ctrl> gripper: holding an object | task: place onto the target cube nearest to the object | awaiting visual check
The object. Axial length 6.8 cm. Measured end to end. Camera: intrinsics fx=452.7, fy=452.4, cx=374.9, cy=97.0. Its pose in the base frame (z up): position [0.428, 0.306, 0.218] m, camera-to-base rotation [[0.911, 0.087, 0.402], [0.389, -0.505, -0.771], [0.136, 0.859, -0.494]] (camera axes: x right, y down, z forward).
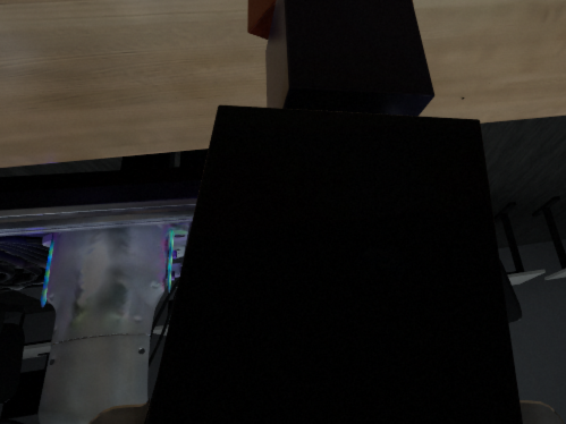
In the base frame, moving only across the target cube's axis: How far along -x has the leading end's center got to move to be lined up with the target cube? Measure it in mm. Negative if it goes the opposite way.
-7
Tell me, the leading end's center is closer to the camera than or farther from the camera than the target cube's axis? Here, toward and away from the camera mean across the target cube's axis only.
closer
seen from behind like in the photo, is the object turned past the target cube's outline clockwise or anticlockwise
anticlockwise
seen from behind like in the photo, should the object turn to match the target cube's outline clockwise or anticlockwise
clockwise
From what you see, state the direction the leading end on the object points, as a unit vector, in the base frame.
[0.14, 0.00, -0.99]
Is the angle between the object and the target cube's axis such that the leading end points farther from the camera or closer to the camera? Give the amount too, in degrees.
farther, 3°
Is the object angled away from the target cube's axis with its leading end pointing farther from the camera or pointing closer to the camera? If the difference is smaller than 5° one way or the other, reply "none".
none
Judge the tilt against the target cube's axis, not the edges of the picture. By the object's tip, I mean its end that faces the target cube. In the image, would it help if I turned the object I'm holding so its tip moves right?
No
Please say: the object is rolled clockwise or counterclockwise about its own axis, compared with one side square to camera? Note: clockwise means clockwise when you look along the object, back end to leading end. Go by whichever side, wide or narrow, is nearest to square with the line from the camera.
clockwise
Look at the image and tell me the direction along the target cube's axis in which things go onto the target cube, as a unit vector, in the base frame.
[0.00, 0.00, -1.00]
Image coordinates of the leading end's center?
(344, 165)
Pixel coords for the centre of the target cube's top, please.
(345, 128)
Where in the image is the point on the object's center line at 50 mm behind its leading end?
(338, 348)
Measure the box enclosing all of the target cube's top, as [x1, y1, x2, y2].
[266, 87, 437, 156]
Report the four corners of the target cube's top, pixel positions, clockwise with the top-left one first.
(288, 87), (437, 95), (386, 156), (266, 156)
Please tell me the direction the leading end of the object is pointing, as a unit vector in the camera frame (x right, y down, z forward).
[0.00, -0.84, 0.54]
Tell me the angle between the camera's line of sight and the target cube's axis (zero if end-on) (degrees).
64°
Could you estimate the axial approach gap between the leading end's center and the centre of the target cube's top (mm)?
20 mm
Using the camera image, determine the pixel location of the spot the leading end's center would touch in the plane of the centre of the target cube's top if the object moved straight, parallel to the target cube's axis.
(338, 109)
